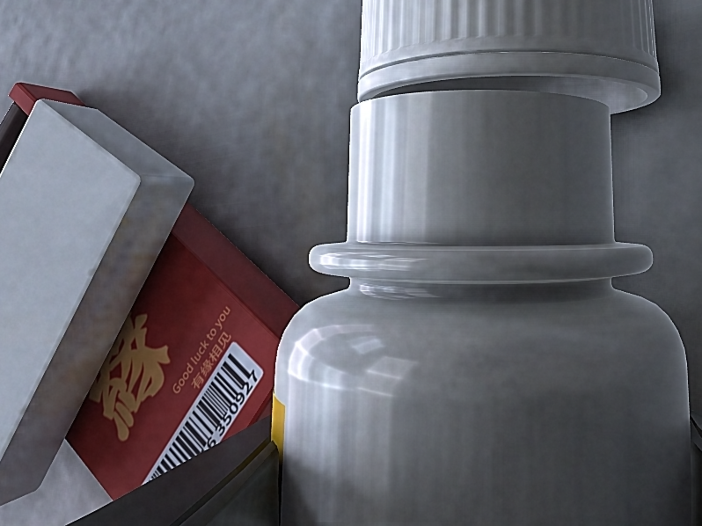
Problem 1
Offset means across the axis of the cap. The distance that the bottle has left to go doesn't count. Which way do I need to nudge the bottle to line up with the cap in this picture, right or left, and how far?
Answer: Right, 2.9 mm
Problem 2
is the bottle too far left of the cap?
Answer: yes
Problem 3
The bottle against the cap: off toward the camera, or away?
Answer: toward the camera
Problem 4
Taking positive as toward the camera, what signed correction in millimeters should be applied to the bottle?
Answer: -8.4 mm
